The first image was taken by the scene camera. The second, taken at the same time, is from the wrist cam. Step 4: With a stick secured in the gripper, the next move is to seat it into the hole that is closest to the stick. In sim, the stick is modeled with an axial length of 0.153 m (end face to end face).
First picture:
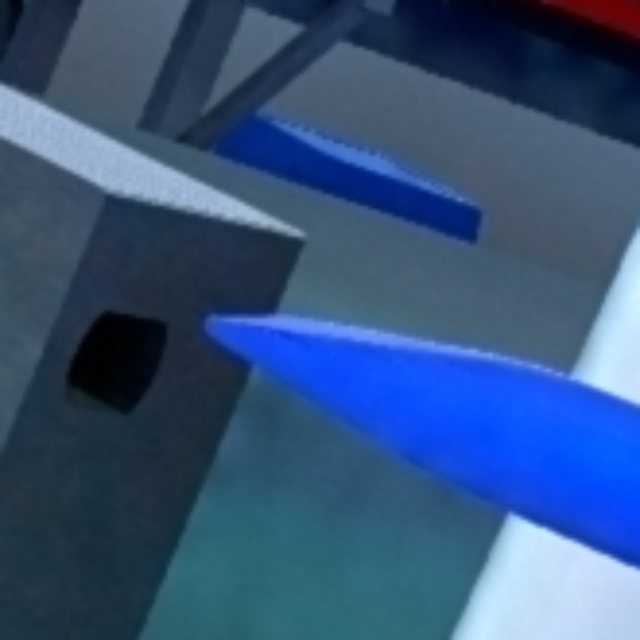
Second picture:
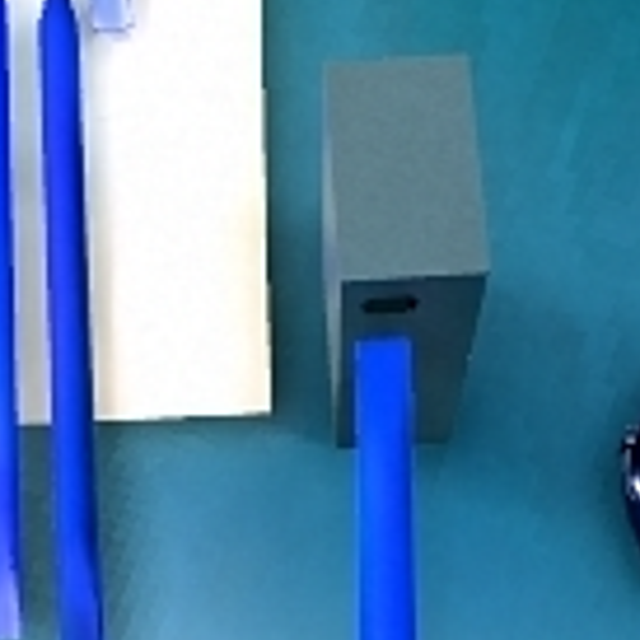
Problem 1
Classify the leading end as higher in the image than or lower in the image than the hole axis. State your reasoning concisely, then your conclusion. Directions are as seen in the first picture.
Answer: Leading end at x=244, y=321, hole at x=116, y=363
Gap along the axis ≈ 8.4 mm
Pushed straight in, it lands at x=137, y=267
Its miss has a component of 95.8 px up in the image
Scale that way ≈ 16.5 px/mm
Offset = 95.8 / 16.5 = 5.8 mm
Final answer: higher

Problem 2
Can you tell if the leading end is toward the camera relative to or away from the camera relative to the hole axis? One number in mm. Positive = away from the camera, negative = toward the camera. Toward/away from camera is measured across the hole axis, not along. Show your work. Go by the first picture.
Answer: The first picture: leading end at x=244, y=321, hole at x=116, y=363
The second picture: leading end at x=383, y=340, hole at x=389, y=305
Let g be the gap along the axis, d the offset away from the first picture's camera, and s the offset downward in the first picture
s ≈ -5.8 mm
In the first picture it looks 5.5 mm out along the axis: 0.84 g + 0.54 d + 0.01 s = 5.5
In the second picture it looks -1.4 mm across the axis (right is positive): 0.97 d - 0.24 s = -1.4
Solving: g = 8.5 mm, d = -2.9 mm
Final answer: -2.9

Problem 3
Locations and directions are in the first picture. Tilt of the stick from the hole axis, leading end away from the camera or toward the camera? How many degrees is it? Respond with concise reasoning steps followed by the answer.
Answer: If it were straight, the stick would be seen about 58° from end-on
It's seen about 54° from end-on
Its back end leans 58 - 54 = 4° toward the camera, so its leading end points away from the camera
Final answer: away, 4°

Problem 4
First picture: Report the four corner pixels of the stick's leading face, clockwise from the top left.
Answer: x=202, y=312, x=290, y=311, x=285, y=330, x=197, y=332

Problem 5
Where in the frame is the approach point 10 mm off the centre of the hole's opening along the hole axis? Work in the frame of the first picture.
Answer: x=241, y=430

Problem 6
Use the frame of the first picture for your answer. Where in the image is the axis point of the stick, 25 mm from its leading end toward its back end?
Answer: x=585, y=464

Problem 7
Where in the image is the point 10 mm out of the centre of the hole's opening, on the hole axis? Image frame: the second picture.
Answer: x=394, y=364

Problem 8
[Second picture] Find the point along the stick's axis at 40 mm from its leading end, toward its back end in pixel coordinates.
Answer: x=387, y=588

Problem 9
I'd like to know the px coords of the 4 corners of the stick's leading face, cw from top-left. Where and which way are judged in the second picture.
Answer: x=356, y=340, x=410, y=336, x=410, y=340, x=357, y=344

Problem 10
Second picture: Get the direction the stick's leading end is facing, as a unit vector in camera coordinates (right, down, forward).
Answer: [0.00, -0.94, 0.33]

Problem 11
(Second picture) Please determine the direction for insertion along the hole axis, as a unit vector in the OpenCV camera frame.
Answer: [-0.07, -0.96, 0.26]

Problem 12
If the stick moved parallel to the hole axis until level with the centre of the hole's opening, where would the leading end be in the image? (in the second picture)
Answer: x=379, y=289
